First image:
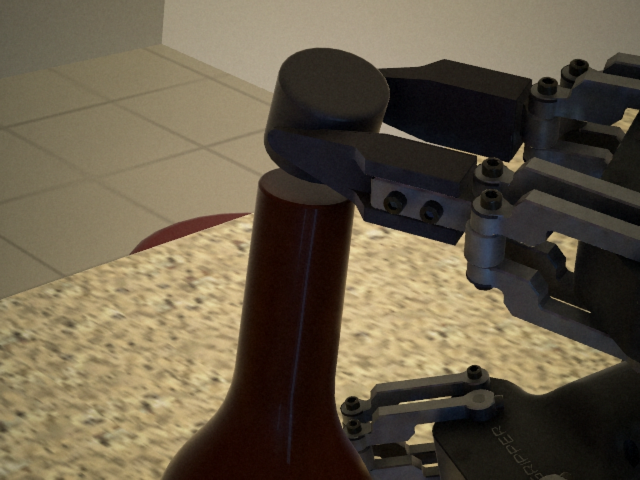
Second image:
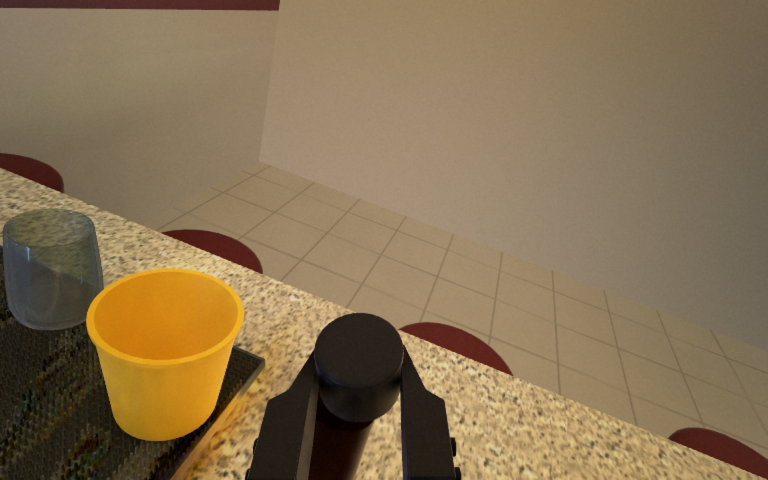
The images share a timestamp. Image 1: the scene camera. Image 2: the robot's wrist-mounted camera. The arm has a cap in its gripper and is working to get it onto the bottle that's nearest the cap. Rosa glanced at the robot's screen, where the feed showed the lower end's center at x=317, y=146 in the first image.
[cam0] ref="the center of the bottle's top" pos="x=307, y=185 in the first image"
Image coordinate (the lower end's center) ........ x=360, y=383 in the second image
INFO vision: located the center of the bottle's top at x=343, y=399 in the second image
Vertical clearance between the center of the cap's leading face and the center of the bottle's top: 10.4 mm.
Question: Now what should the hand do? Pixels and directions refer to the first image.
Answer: Tilt the cap's rear end 6.1° left and 17.5° away from the camera, pivoting on its lower end. Move the cap 2 mm left and 4 mm towards the camera. Then push it straight on.

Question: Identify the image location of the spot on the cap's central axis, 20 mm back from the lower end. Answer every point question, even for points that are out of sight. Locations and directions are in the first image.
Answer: x=332, y=92

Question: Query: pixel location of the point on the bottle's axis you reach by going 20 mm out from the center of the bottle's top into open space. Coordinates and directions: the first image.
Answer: x=315, y=119

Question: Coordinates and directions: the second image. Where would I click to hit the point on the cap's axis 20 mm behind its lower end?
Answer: x=359, y=353

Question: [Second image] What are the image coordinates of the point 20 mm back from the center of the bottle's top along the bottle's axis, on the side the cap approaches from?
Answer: x=355, y=363

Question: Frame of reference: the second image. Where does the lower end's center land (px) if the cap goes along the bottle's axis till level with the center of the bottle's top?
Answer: x=353, y=401

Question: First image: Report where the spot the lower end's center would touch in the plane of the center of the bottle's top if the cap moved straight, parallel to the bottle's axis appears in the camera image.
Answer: x=313, y=180

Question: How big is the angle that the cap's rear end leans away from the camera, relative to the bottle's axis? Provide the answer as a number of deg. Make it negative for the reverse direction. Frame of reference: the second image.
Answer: -15.2

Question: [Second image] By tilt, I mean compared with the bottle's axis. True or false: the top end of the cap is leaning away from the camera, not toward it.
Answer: False

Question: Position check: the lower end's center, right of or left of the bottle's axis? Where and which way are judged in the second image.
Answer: Right
